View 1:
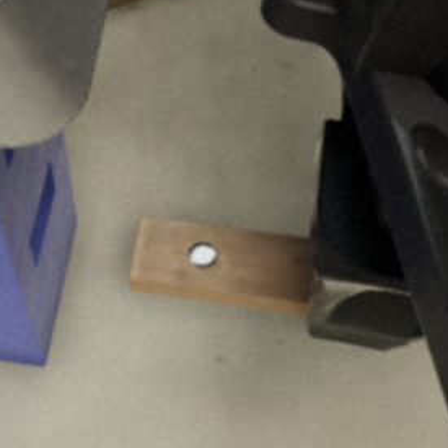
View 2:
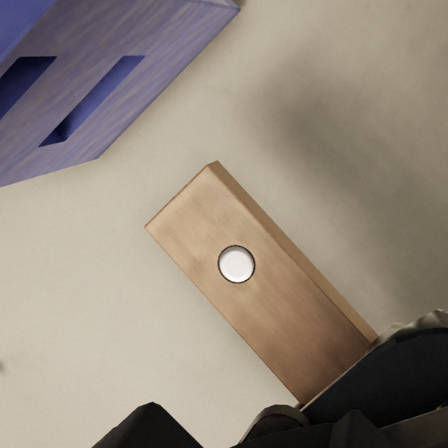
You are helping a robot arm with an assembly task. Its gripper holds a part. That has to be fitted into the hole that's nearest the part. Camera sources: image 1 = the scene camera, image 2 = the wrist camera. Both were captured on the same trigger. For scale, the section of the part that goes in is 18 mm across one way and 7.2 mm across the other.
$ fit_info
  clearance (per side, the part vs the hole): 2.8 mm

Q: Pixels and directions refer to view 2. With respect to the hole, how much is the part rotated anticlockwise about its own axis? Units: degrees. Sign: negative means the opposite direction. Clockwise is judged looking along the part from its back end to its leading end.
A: 1
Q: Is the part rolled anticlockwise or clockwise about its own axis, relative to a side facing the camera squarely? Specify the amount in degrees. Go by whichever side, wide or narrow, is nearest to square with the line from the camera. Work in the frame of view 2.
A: 19° anticlockwise
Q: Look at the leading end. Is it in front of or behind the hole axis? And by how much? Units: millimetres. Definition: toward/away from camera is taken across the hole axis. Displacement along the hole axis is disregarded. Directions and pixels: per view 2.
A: 8.5 mm behind
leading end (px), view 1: [134, 252]
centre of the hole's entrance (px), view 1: [43, 215]
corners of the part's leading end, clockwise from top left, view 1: [139, 214], [140, 229], [128, 291], [127, 277]
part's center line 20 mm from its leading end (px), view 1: [214, 263]
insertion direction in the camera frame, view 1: [-0.98, -0.14, 0.10]
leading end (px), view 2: [180, 193]
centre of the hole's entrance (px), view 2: [92, 100]
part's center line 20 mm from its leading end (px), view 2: [252, 272]
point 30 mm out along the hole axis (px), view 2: [203, 220]
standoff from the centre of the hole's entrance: 22.7 mm
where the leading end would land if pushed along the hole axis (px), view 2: [100, 107]
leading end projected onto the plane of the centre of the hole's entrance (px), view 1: [45, 240]
